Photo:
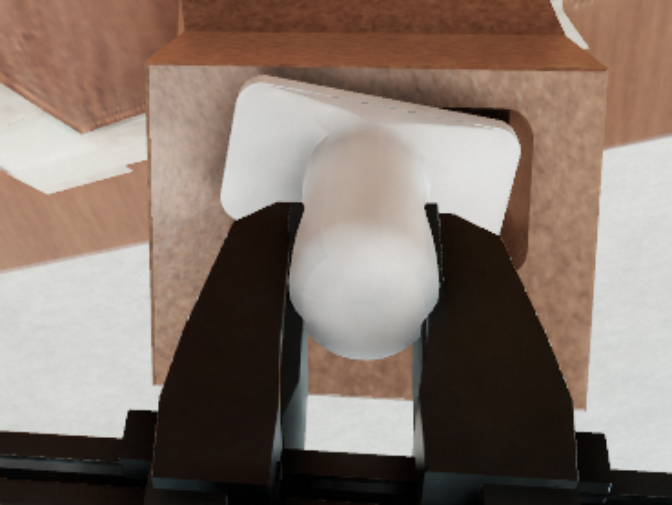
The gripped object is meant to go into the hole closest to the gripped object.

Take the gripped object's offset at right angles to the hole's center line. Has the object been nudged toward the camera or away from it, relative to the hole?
Toward it

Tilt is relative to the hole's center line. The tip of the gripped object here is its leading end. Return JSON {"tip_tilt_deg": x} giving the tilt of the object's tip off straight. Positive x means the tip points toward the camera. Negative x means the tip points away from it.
{"tip_tilt_deg": 5}

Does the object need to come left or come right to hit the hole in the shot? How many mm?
Right, 1.8 mm

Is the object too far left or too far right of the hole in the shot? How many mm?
Left, 1.8 mm

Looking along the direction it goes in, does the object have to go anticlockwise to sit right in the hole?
Yes

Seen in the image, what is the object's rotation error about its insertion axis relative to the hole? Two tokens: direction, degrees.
clockwise 10

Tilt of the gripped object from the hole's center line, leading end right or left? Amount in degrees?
0 degrees

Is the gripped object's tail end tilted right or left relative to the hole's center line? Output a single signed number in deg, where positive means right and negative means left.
0

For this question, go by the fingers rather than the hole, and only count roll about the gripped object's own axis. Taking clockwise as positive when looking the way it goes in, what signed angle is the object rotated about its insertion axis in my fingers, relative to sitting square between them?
10°

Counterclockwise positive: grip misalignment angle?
-10°

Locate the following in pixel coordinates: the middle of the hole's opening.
(376, 190)

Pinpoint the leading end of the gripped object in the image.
(366, 165)

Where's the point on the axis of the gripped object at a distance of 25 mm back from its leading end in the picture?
(365, 222)

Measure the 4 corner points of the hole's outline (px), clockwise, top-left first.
(228, 102), (535, 109), (526, 278), (229, 266)

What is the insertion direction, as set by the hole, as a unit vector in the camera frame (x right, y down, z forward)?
[0.13, -0.20, 0.97]

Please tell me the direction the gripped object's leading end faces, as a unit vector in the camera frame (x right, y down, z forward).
[0.13, -0.28, 0.95]

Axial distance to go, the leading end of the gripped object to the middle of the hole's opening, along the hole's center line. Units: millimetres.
2.3 mm

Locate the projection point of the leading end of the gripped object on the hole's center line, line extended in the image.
(377, 194)

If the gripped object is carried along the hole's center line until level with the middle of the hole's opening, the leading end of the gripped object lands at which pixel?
(366, 162)
